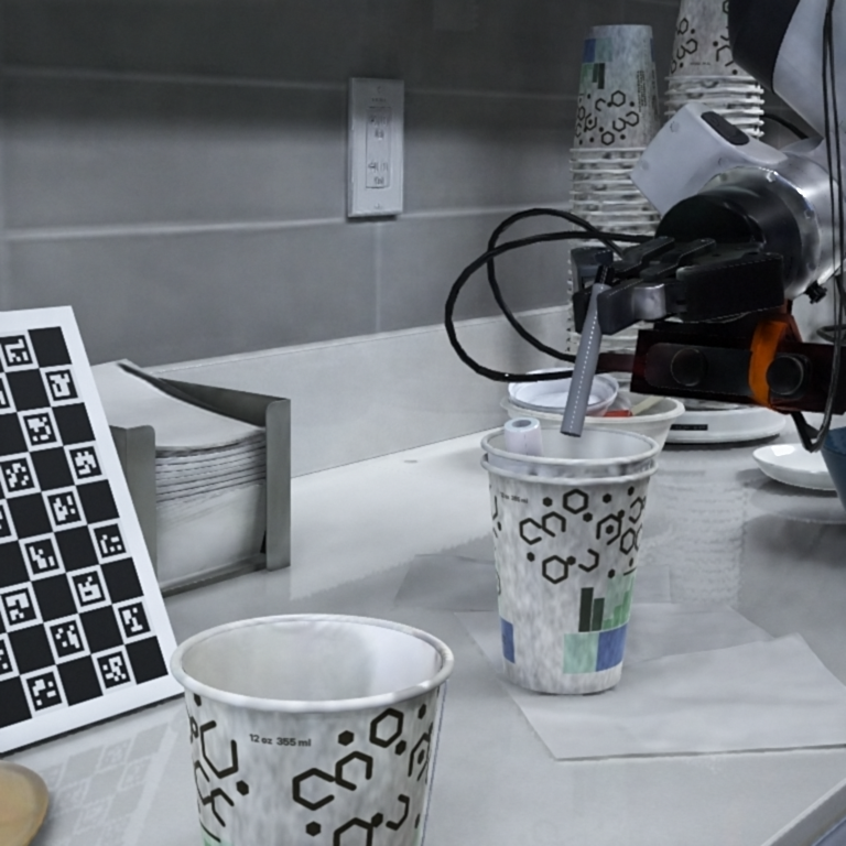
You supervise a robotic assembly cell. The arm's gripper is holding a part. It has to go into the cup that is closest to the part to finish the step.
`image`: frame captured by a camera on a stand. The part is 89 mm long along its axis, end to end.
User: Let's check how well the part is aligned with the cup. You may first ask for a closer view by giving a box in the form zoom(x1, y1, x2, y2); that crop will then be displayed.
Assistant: zoom(390, 290, 740, 640)
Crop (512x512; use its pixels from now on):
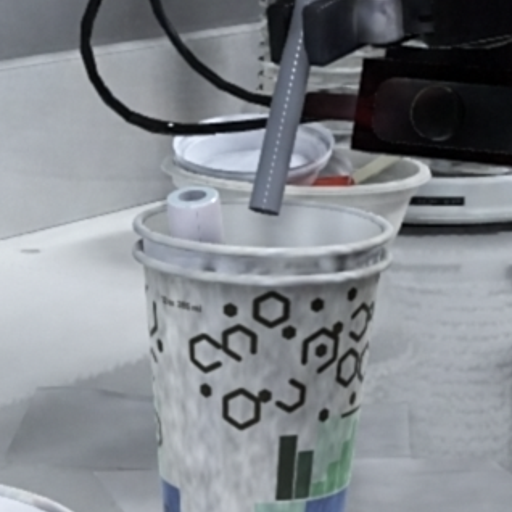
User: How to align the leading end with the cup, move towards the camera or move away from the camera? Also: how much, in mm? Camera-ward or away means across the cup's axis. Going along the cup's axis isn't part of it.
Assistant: Hard to tell from this view: somewhere between 5.0 mm towards and 8.0 mm away. A closer look or another angle would help.
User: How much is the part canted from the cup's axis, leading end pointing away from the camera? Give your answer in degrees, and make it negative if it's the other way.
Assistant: -21
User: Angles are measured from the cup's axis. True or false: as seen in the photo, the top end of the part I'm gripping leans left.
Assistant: False
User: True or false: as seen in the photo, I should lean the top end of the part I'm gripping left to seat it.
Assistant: True
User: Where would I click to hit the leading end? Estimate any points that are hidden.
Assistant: (263, 211)
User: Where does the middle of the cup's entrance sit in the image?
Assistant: (261, 223)
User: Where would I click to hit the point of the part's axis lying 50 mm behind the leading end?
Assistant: (293, 73)
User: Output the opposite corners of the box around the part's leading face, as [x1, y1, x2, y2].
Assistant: [248, 207, 279, 215]
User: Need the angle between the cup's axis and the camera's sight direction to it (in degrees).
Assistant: 79 degrees
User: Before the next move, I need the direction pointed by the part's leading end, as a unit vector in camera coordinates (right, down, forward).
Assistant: [-0.22, 0.96, -0.16]
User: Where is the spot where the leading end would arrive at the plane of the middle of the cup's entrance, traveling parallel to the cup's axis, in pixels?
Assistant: (263, 223)
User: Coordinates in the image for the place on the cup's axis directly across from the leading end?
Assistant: (262, 211)
